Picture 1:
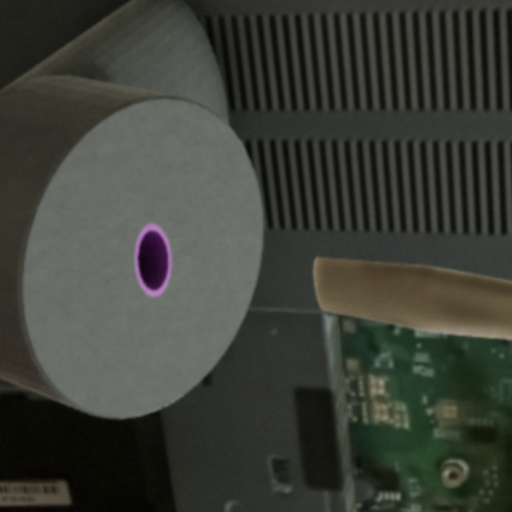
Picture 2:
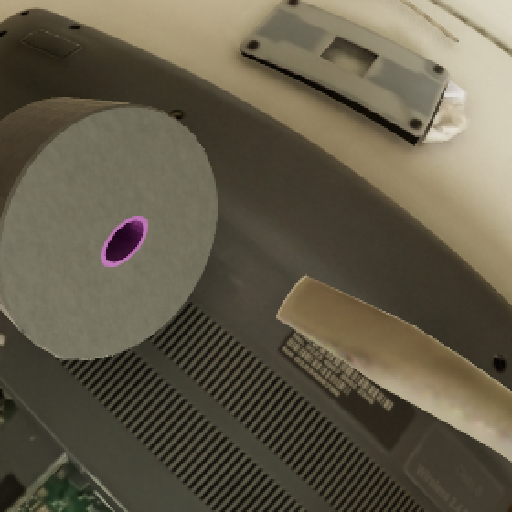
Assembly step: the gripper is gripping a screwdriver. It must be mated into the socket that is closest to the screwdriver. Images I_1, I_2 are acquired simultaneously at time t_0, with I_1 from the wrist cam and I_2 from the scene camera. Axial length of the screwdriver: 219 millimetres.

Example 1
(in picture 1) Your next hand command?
Tilt the screwdriver's rear end 7° toward the bottom of the picture and 4° nearer to the camera, pivoting on its leading end. Move the screwdriver 3 mm toward the bottom of the picture and 3 mm further from the camera. Then guide it straight in.
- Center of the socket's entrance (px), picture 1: (153, 260)
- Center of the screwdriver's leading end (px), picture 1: (318, 283)
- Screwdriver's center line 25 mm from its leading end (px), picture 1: (485, 305)
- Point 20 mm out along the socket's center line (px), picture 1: (252, 289)
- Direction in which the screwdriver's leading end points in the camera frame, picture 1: [-0.84, -0.11, 0.53]
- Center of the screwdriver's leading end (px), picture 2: (290, 295)
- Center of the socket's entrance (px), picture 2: (125, 241)
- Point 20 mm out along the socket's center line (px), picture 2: (204, 283)
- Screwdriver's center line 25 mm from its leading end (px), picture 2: (455, 388)
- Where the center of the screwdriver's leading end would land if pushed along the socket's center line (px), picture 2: (139, 222)
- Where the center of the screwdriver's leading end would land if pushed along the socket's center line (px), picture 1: (146, 235)
